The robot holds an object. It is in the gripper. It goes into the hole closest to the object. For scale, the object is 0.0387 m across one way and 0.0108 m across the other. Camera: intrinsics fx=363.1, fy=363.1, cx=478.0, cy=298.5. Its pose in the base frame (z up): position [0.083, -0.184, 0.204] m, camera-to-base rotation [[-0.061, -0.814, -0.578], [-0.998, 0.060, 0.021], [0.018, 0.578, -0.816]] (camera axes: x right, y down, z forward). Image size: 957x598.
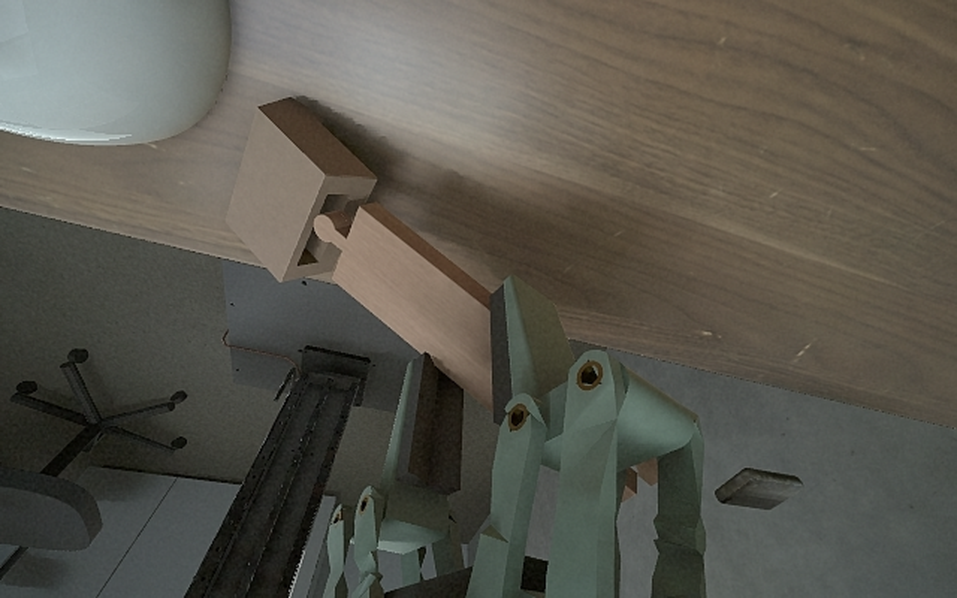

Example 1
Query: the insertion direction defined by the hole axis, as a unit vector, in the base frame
[0.50, 0.67, -0.55]

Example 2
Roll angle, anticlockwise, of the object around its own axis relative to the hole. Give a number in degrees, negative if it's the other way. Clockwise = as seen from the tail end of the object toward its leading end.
4

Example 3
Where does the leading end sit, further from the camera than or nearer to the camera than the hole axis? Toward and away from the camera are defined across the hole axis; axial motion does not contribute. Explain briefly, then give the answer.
Leading end at (323, 217), hole at (322, 231)
Gap along the axis ≈ 2.7 mm
Pushed straight in, it lands at (319, 213)
Its miss has a component of 15.5 px nearer to the camera
Scale that way ≈ 1.39 px/mm
Offset = 15.5 / 1.39 = 11.2 mm
=> Nearer

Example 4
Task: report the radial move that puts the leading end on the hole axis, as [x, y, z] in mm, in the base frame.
[-10.2, 3.5, -5.1]

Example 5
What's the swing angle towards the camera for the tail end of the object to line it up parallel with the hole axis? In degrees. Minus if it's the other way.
3

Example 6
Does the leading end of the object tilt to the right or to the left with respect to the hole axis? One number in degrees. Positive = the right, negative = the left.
-6

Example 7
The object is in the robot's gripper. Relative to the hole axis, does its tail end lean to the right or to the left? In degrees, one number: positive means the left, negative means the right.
-6

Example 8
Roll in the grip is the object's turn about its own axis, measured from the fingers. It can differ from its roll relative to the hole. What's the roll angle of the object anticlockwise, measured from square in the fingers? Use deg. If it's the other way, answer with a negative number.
2
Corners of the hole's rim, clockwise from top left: (327, 194), (350, 194), (319, 262), (296, 266)
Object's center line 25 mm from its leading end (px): (367, 253)
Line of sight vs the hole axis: 57°
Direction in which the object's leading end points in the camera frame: [-0.78, -0.62, 0.10]
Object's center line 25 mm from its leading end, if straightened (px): (361, 257)
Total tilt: 7°
